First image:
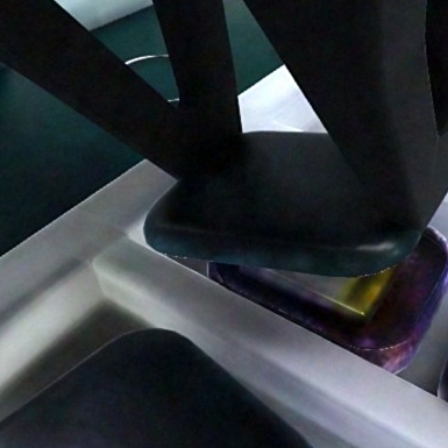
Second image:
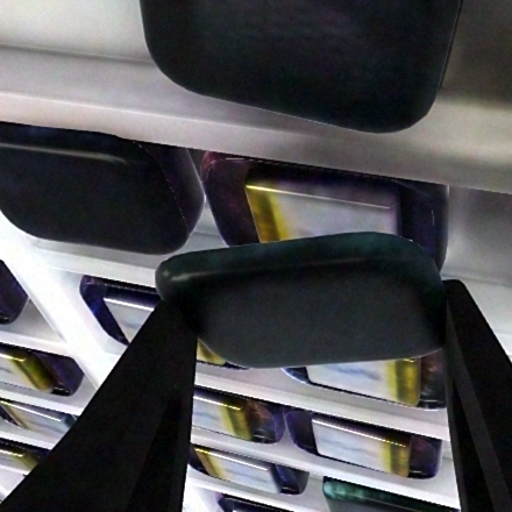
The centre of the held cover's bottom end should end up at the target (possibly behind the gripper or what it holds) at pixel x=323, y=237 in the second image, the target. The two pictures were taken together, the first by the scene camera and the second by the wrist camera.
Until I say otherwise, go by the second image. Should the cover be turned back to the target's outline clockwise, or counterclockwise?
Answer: clockwise
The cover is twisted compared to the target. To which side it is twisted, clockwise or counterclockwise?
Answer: Counterclockwise
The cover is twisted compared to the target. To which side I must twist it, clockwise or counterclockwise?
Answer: Clockwise
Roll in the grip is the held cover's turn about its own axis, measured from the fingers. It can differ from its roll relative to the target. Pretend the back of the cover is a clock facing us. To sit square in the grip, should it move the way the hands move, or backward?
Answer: It should move the way the hands move, 15°.
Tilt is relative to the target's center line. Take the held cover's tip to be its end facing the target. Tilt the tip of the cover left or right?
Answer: Right
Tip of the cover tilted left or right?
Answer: Left
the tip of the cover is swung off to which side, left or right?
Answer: left
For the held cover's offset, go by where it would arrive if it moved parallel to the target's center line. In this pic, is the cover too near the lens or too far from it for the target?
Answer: Too near
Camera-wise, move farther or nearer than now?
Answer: Farther
